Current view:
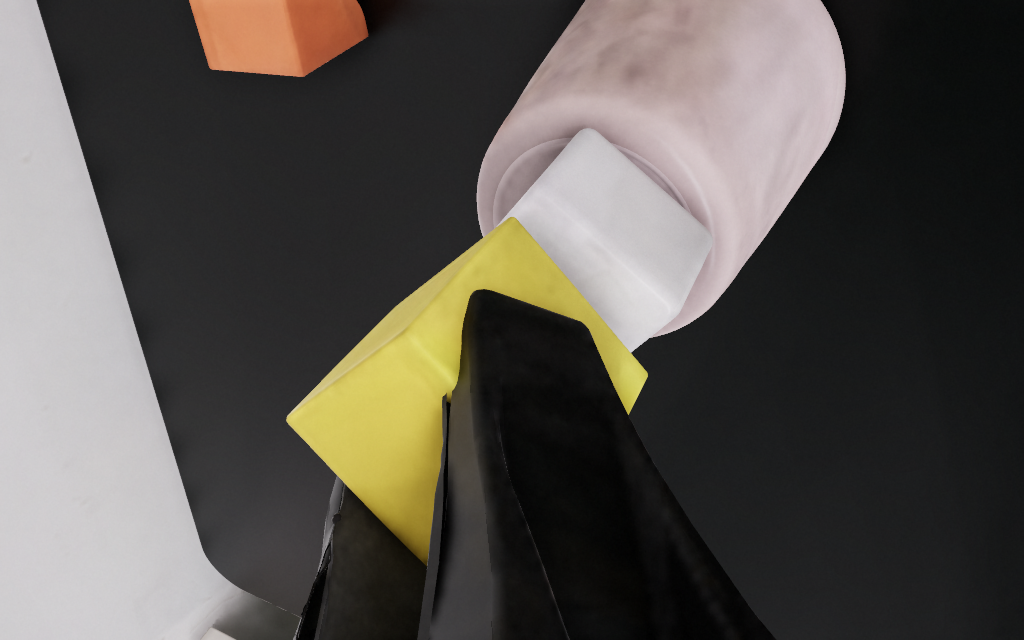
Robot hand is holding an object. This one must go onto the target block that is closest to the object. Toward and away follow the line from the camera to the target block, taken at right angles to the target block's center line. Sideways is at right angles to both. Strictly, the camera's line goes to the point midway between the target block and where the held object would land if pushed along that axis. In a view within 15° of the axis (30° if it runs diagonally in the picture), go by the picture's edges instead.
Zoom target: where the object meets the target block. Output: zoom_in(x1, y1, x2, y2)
zoom_in(310, 90, 770, 550)
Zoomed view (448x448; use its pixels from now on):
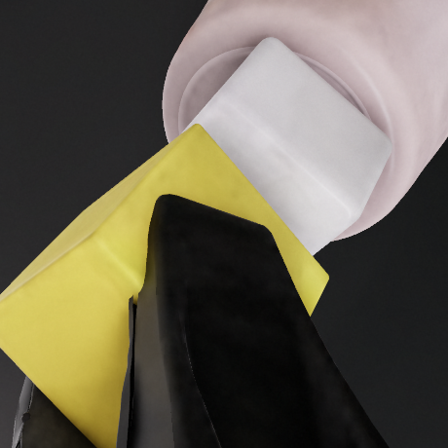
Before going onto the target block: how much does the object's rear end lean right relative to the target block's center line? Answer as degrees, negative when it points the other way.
-1
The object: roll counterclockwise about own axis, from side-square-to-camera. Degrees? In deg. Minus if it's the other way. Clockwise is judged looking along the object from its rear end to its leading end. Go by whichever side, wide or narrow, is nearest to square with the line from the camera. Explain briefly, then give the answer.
Across its leading end, its midline runs from (136, 168) to (265, 312)
Square to the camera, that would run from (123, 183) to (281, 300)
So it's rolled about 16° clockwise
Answer: -16
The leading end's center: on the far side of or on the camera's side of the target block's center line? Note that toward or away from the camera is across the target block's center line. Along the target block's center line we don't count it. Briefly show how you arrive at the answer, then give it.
Leading end at (202, 241), target block at (236, 209)
Gap along the axis ≈ 8.0 mm
Pushed straight on, it lands at (220, 216)
Its miss has a component of 15.3 px away from the camera
Scale that way ≈ 4.04 px/mm
Offset = 15.3 / 4.04 = 3.8 mm
Answer: Far side
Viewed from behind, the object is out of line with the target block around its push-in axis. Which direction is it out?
Clockwise
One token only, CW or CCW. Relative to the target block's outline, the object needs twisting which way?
CCW
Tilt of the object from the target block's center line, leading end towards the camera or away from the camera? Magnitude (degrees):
Away, 2°
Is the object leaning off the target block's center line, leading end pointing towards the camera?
No
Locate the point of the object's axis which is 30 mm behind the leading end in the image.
(121, 350)
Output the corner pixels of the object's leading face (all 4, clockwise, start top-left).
(83, 210), (199, 119), (335, 276), (205, 342)
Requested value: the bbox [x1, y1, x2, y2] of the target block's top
[129, 95, 359, 304]
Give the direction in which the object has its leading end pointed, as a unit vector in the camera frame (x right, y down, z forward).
[0.41, -0.53, 0.74]
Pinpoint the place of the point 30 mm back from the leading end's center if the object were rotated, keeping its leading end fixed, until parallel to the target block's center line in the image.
(122, 356)
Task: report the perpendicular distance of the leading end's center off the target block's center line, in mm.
4.2 mm
